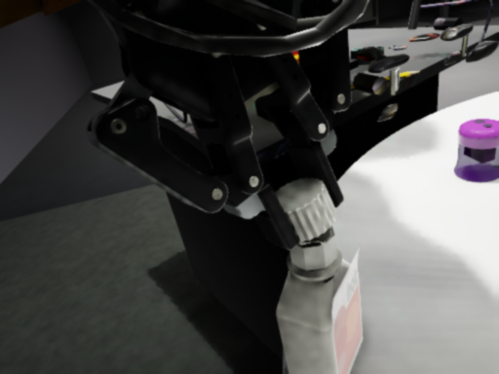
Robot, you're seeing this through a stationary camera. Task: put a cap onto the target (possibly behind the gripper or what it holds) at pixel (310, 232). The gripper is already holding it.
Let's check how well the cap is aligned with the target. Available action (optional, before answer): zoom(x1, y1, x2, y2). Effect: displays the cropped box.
zoom(240, 170, 360, 290)
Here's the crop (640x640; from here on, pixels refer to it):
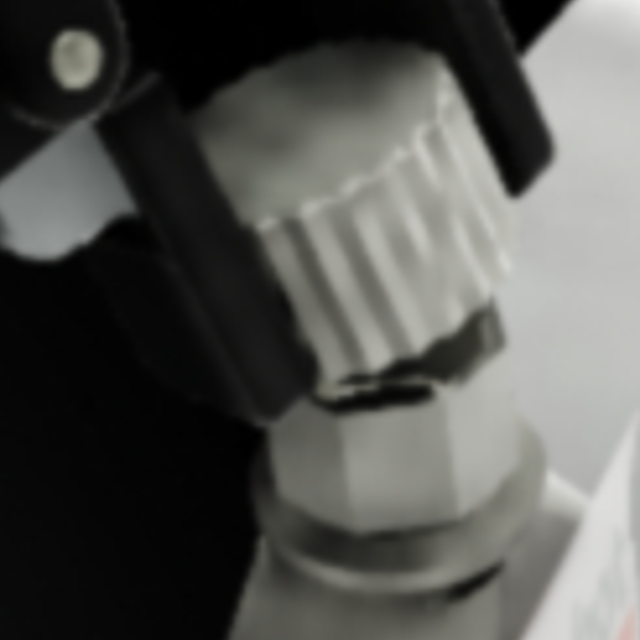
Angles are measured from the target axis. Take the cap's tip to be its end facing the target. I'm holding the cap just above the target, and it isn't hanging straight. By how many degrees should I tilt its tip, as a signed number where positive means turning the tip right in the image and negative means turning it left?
-15°
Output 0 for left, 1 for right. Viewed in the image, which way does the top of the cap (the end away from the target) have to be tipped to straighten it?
1
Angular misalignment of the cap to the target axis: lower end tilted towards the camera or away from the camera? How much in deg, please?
2° towards
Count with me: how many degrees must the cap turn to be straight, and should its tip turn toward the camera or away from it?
2 degrees, away from the camera.
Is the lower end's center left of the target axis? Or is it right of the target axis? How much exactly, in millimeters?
1 mm left
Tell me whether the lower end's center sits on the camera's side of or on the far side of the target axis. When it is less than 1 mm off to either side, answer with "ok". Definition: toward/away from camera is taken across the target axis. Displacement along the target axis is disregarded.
camera's side
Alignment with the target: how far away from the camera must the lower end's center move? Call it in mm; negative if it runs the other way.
4
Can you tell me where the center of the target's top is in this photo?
(377, 331)
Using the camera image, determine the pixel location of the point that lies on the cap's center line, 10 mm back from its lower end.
(325, 199)
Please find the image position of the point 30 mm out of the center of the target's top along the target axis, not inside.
(343, 86)
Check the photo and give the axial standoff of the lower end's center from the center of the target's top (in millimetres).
10
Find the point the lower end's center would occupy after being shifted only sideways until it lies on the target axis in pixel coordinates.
(366, 255)
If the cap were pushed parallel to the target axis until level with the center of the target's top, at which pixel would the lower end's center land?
(373, 354)
